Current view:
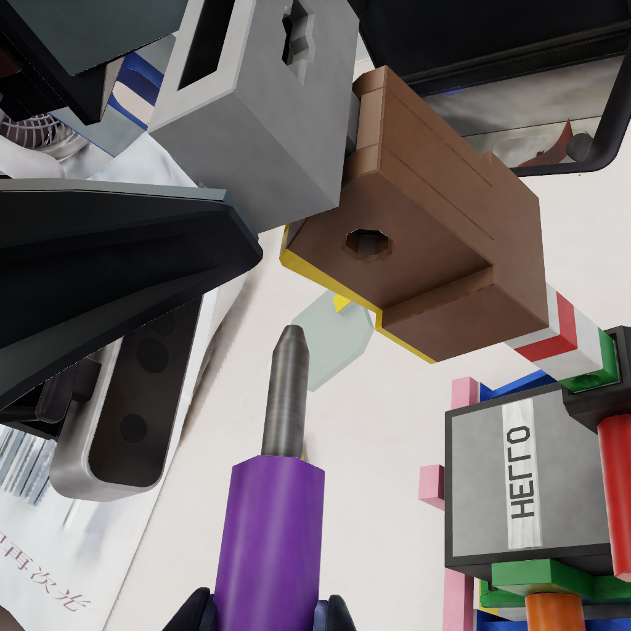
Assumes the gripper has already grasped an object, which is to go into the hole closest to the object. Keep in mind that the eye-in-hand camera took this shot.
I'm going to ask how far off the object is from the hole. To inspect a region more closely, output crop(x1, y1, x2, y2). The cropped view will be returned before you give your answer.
crop(170, 170, 480, 480)
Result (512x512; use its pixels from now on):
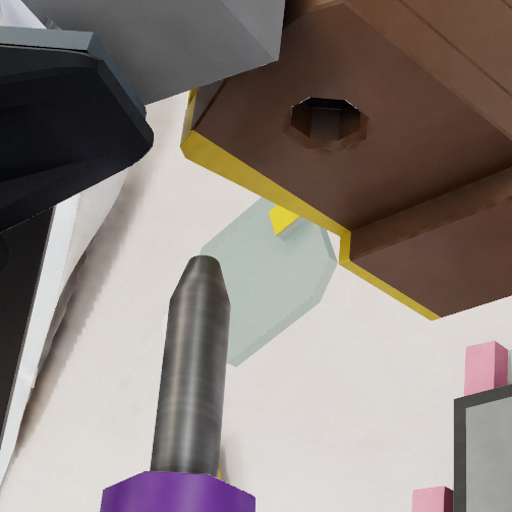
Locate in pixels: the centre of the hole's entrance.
(325, 124)
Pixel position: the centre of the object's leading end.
(204, 262)
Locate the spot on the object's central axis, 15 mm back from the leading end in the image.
(193, 374)
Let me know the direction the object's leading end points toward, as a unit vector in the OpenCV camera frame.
[0.06, -0.79, 0.60]
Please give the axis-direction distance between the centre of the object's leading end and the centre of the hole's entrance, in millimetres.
8
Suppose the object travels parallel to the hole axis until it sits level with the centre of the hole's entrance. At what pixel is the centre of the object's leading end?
(212, 204)
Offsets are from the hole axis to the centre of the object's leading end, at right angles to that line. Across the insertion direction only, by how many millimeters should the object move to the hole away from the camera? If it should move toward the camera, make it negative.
-18 mm
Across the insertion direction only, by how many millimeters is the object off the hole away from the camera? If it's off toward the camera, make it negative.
+18 mm
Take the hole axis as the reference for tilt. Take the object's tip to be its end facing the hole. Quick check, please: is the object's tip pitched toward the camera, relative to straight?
No
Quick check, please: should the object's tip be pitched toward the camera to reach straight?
Yes
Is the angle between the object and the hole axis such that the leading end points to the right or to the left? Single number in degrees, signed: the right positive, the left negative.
-2
